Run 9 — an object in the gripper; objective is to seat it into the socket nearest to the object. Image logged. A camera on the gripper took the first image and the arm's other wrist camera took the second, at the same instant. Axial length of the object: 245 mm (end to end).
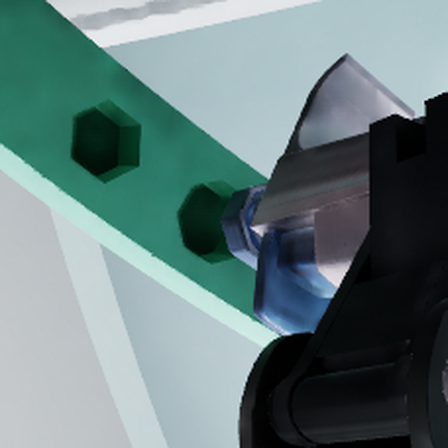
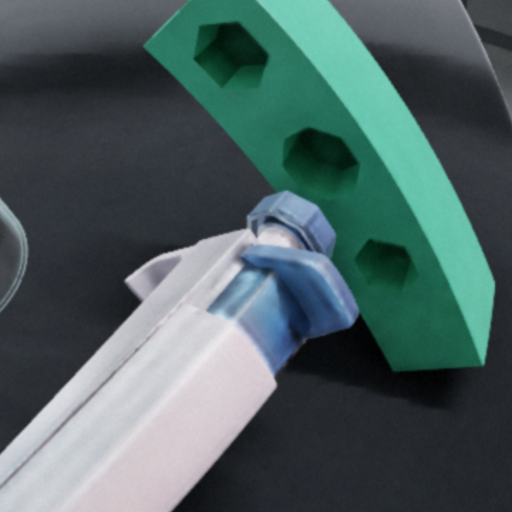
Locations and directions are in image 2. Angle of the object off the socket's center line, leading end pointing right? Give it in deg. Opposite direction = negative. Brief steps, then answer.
Leading end at [299, 225]
50 mm back along its center line: [149, 404]
If it were straight, that would be at [192, 419]
The difference has a component of 44.9 px left
At about 5.98 px/mm, that's 44.9 / 5.98 = 7.5 mm
Its tail end leans asin(7.5 / 50) = 9° that way, so its leading end points right
So: 9

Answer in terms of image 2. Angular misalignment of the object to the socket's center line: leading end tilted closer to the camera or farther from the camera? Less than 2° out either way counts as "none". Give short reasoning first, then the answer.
If it were straight, the object would be seen about 43° from end-on
It's seen about 52° from end-on
Its tail end leans 52 - 43 = 9° farther from the camera, so its leading end points closer to the camera
So: Closer

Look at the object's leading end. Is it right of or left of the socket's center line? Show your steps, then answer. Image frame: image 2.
Leading end at [299, 225], socket at [320, 165]
Gap along the axis ≈ 23.5 mm
Pushed straight in, it lands at [327, 167]
Its miss has a component of 7.8 px right
Scale that way ≈ 4.27 px/mm
Offset = 7.8 / 4.27 = 1.8 mm
So: Right
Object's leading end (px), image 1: [255, 227]
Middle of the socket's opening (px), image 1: [216, 221]
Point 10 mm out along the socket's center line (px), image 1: [234, 223]
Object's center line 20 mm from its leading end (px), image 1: [314, 216]
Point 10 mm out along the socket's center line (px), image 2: [309, 187]
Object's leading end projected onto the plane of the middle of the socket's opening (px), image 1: [209, 223]

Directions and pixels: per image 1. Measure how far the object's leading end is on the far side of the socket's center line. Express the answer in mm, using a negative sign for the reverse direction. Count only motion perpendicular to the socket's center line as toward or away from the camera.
-1.8

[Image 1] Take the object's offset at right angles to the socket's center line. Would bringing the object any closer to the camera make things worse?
Yes
